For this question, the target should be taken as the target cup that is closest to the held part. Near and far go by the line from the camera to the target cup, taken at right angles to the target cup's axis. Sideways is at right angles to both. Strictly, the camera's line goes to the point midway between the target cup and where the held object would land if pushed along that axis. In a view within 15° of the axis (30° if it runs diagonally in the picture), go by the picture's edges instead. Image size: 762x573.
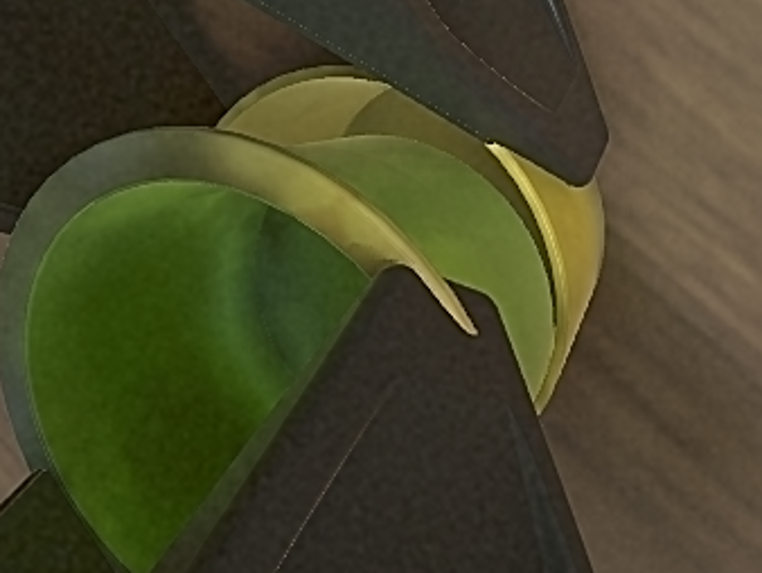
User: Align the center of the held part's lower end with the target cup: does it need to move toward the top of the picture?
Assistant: Yes

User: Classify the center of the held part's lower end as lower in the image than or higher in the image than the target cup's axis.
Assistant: Lower

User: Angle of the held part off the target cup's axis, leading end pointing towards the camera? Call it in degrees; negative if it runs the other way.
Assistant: 0

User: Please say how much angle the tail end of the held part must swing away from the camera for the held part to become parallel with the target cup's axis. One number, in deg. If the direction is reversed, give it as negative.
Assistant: 0

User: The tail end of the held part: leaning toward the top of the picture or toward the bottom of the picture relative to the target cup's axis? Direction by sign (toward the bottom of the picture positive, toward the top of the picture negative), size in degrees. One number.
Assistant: +1

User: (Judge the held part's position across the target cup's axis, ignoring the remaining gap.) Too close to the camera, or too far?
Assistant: Too close.

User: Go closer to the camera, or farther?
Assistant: Farther.
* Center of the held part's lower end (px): (394, 299)
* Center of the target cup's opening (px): (357, 286)
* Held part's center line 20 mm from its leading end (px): (304, 369)
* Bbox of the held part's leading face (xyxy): [250, 132, 555, 451]
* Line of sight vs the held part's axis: 35 degrees

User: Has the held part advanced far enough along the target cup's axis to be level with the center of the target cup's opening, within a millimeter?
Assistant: Yes
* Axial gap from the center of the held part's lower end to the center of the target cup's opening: 0.7 mm
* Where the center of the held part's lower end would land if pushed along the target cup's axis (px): (396, 297)
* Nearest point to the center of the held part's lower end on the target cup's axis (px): (354, 288)
